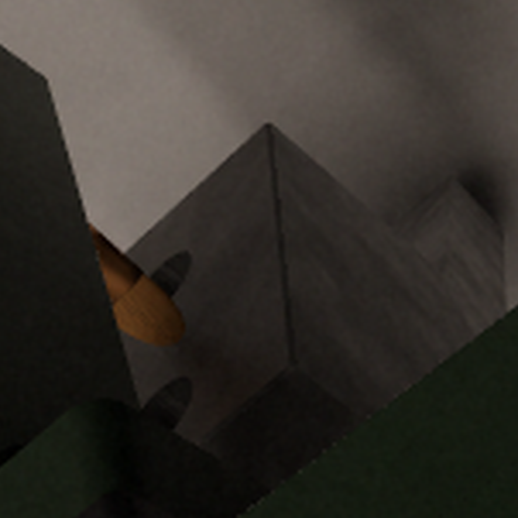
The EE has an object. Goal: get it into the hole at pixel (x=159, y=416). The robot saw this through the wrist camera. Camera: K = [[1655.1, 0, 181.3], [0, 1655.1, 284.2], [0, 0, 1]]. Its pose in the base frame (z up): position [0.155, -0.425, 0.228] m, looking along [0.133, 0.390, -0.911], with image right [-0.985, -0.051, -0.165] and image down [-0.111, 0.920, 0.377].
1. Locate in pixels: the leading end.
(179, 340)
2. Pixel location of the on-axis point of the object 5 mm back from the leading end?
(144, 312)
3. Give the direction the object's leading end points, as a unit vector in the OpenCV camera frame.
[0.70, 0.60, 0.40]
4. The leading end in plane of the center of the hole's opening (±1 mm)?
Yes
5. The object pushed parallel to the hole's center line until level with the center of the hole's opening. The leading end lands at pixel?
(181, 342)
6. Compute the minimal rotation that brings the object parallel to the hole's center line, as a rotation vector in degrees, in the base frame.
[0, 1, 2]
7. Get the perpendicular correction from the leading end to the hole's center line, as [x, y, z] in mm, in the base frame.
[0.5, 3.9, 9.1]
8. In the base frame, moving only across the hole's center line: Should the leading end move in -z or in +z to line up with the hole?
+z
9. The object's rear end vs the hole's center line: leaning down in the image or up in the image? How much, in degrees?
Up, 1.4°
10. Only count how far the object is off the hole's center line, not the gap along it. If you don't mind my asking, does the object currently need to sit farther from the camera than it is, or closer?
closer
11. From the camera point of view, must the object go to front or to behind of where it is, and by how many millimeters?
To front, 7 mm
